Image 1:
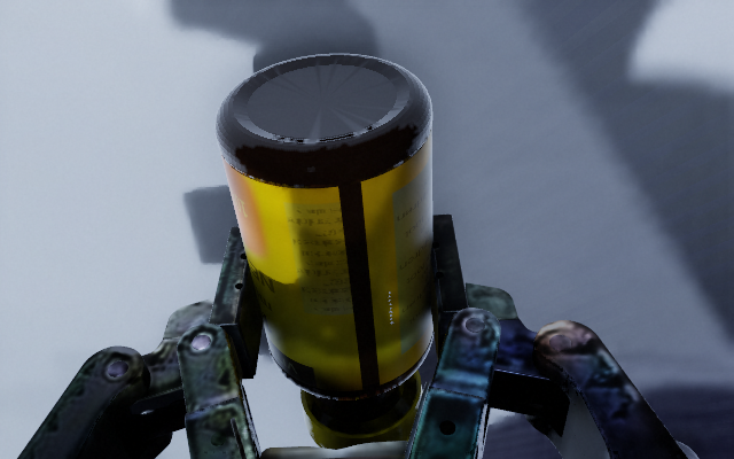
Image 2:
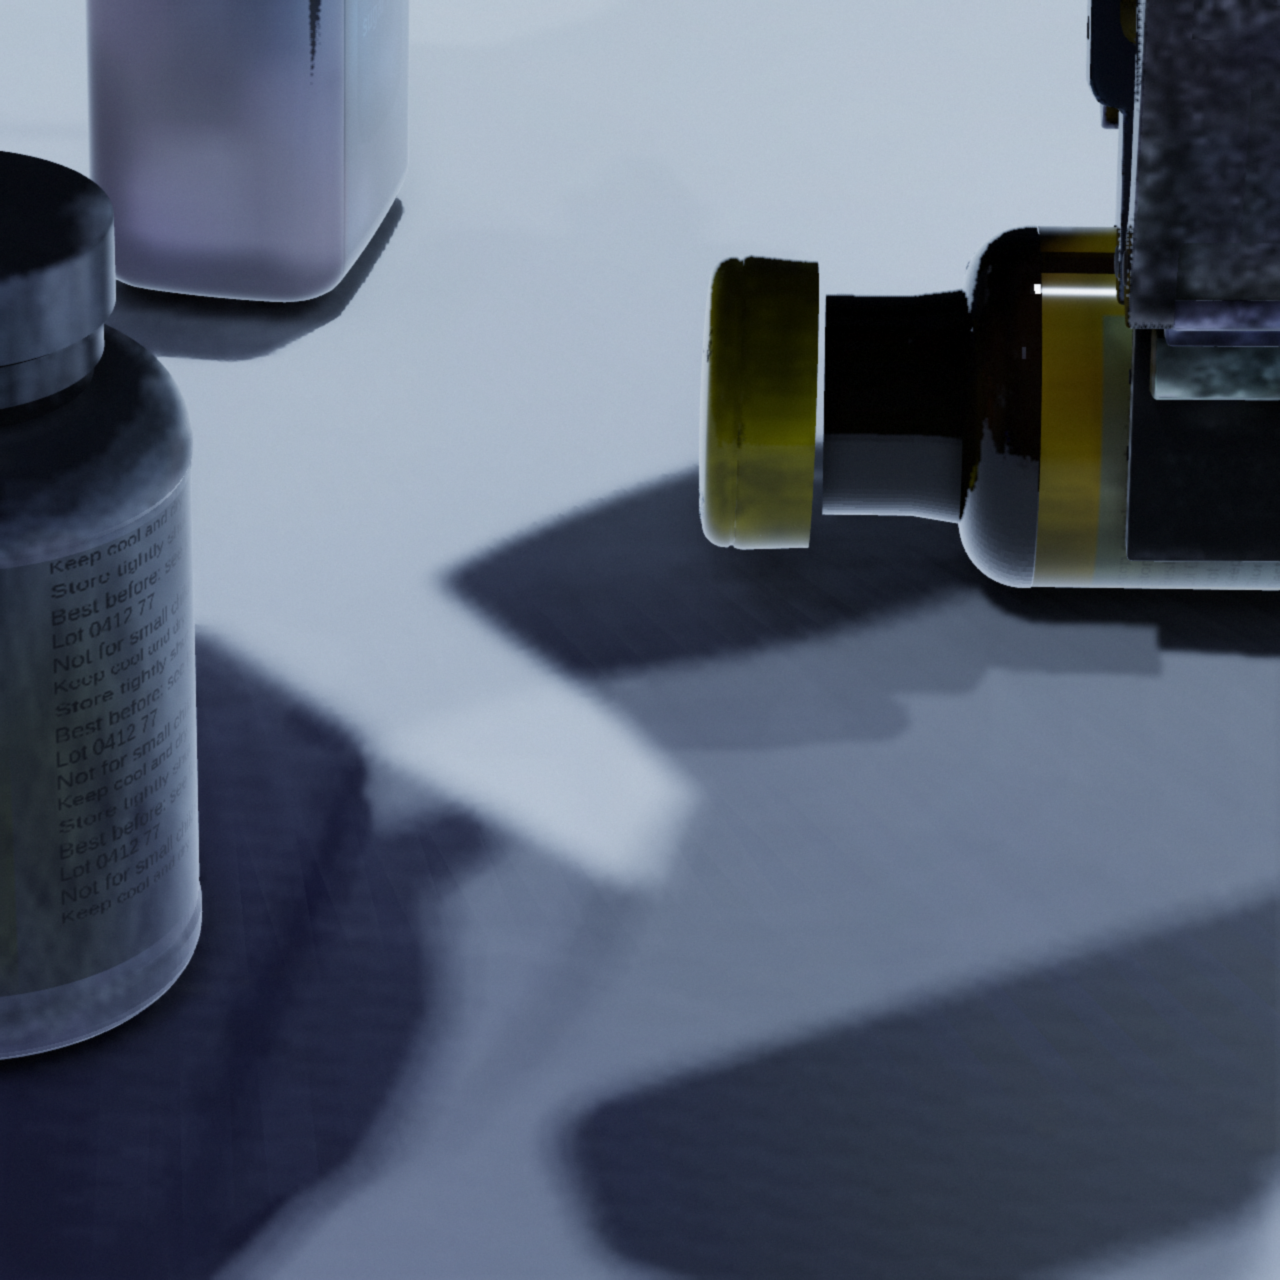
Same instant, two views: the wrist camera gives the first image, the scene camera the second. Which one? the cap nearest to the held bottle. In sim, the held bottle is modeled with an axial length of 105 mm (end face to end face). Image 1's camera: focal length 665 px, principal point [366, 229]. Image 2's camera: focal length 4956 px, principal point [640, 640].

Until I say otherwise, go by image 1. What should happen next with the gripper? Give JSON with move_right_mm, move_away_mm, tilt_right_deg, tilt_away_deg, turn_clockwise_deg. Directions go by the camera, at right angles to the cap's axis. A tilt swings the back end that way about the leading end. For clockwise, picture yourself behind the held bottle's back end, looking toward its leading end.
{"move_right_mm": 0.8, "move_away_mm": -0.4, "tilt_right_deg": -1, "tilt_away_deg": 2, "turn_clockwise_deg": 0}
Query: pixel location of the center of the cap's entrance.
[360, 386]
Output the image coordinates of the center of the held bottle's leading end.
[357, 382]
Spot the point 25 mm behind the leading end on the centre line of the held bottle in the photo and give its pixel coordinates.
[351, 331]
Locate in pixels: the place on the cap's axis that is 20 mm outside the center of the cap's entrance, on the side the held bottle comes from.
[354, 344]
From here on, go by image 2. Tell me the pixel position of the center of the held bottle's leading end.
[824, 403]
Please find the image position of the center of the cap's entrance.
[812, 404]
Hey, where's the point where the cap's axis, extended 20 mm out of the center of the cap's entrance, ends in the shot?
[957, 408]
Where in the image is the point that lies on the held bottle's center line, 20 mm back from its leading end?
[968, 405]
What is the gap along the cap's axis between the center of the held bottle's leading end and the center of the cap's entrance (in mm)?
1.6
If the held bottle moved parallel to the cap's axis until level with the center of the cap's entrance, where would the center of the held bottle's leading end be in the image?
[812, 403]
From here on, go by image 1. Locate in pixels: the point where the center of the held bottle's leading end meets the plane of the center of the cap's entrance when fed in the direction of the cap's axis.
[358, 385]
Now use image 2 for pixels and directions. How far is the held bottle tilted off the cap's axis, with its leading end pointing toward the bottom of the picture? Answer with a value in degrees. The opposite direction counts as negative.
1
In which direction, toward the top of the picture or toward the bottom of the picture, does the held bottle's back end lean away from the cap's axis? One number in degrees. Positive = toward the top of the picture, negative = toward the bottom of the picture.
1
